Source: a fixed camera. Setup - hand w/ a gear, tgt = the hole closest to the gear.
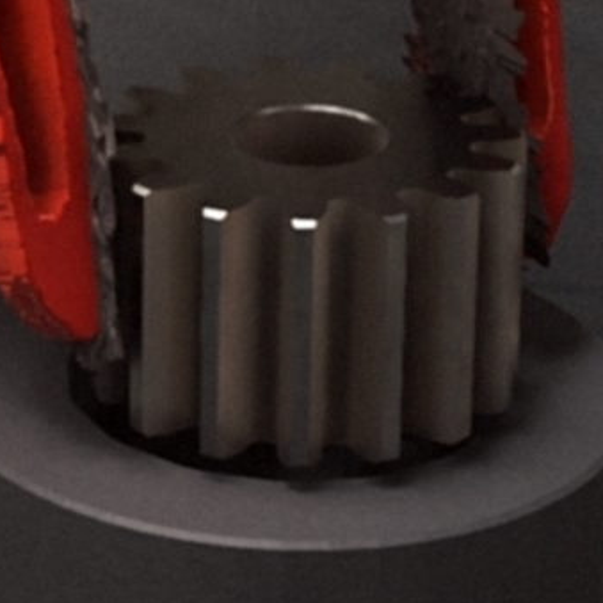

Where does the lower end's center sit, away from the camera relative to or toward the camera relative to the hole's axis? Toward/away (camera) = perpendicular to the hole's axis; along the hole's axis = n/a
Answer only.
toward
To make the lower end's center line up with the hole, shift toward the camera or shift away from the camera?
away
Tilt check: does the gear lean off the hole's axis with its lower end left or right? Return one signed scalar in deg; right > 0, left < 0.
1
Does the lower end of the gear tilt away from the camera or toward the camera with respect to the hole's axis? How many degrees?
toward, 1°
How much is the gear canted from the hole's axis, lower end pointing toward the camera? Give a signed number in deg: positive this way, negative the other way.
1
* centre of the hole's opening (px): [285, 379]
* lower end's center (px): [302, 375]
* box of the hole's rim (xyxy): [67, 286, 504, 481]
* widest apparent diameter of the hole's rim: 438 px
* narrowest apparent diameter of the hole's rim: 195 px
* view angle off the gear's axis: 65°
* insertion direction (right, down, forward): [-0.06, 0.90, 0.43]
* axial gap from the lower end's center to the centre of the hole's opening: 2 mm
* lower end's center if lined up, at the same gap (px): [286, 361]
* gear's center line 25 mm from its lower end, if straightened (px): [312, 143]
